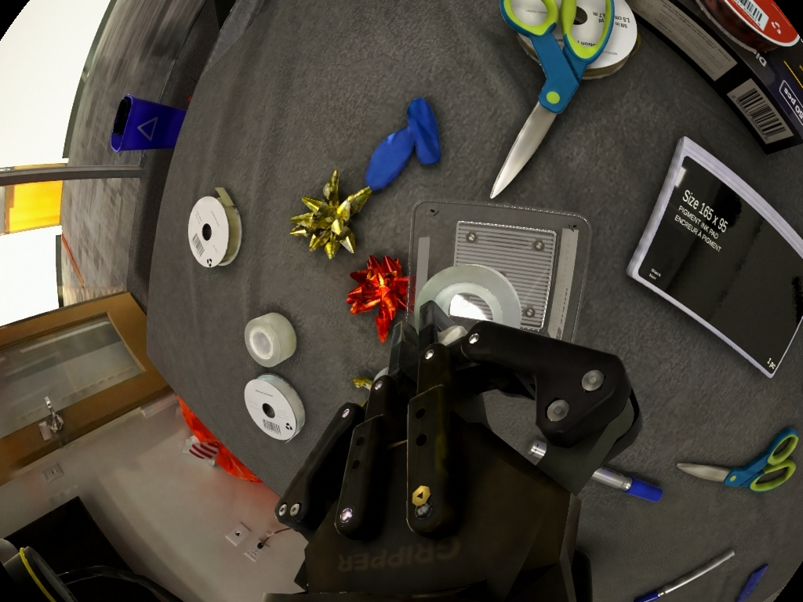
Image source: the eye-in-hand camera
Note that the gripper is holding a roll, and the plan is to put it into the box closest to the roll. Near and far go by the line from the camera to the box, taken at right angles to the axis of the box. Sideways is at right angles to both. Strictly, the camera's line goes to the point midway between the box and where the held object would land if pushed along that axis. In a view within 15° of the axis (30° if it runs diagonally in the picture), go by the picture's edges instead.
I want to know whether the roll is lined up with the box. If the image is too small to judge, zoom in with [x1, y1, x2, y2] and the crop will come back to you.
[300, 100, 680, 480]
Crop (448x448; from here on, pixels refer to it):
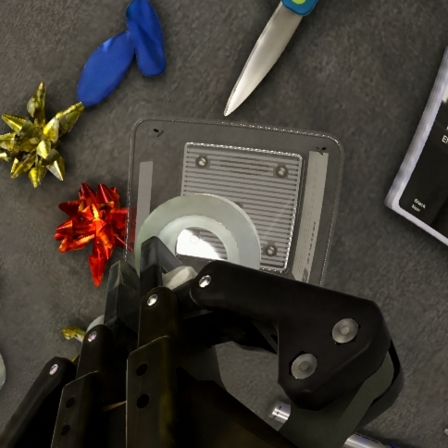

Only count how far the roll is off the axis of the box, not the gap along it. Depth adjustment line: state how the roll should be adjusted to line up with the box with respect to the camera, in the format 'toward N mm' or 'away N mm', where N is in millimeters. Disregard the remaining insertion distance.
toward 12.1 mm

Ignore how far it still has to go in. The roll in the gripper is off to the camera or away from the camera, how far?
Away from the camera, 12.1 mm.

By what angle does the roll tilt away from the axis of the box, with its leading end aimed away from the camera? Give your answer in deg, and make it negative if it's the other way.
+5

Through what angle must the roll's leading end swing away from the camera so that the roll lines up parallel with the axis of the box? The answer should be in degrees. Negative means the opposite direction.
-5

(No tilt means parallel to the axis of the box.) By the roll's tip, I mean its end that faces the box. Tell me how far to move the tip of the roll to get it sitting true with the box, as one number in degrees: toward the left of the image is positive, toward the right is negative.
3°

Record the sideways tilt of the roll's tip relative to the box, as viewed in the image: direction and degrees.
Right, 3°

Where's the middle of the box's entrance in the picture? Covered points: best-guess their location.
[226, 231]

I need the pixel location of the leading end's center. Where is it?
[203, 251]

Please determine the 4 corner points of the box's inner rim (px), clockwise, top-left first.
[135, 119], [341, 140], [305, 339], [123, 306]

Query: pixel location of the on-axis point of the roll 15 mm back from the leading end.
[197, 257]

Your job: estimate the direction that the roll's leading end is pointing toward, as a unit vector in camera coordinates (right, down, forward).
[0.37, -0.13, 0.92]

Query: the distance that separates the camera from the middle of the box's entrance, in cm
18.2 cm

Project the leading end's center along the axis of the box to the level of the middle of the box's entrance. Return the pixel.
[205, 248]
